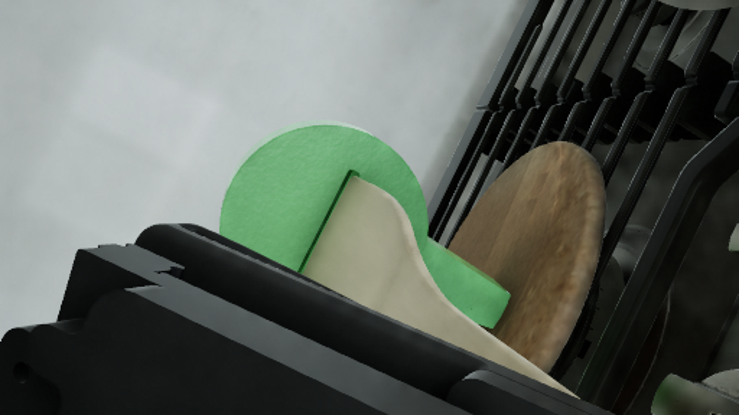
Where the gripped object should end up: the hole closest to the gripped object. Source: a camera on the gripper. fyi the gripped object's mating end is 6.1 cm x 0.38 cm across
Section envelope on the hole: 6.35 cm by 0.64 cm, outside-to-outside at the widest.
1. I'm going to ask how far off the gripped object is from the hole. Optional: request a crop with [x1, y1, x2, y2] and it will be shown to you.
[260, 110, 500, 350]
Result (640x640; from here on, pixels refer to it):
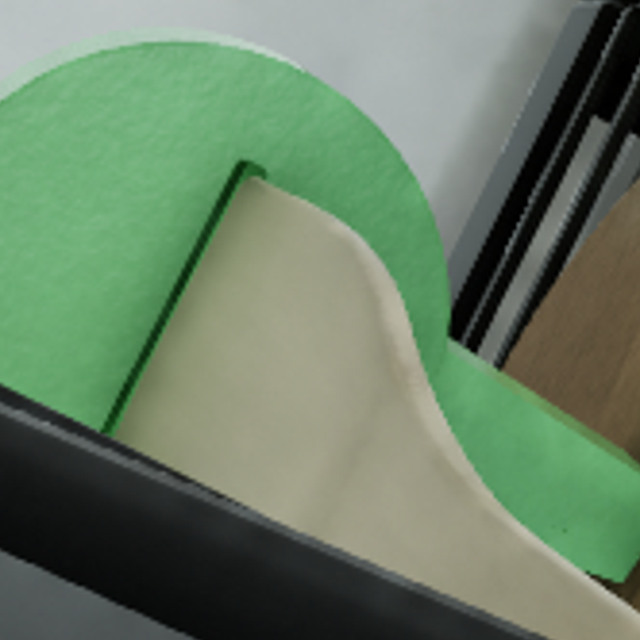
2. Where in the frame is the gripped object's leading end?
(175, 323)
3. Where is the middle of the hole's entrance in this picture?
(176, 319)
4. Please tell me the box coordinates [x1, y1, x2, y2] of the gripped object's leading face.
[100, 182, 251, 462]
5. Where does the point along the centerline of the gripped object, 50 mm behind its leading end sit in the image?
(257, 397)
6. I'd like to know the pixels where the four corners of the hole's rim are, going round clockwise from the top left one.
(239, 155), (271, 170), (113, 480), (82, 466)
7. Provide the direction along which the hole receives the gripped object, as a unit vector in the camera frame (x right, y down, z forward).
[-0.14, -0.18, 0.97]
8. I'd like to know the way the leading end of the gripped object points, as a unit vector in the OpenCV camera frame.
[-0.31, -0.21, 0.93]
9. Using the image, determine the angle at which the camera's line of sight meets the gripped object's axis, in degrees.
20 deg
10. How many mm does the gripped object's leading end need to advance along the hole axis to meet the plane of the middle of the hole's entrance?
Unclear from nearly end-on: probably 0 to 35 mm. A side view would help.
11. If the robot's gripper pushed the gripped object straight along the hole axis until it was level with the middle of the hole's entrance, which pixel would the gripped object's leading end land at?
(173, 318)
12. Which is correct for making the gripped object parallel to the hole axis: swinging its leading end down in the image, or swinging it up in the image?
Down
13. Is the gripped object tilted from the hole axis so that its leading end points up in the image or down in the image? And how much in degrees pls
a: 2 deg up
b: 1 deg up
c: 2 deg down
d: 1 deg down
a
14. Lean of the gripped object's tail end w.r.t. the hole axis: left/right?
Right
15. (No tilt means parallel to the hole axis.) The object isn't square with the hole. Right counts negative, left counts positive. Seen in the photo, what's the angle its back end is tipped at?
-10°
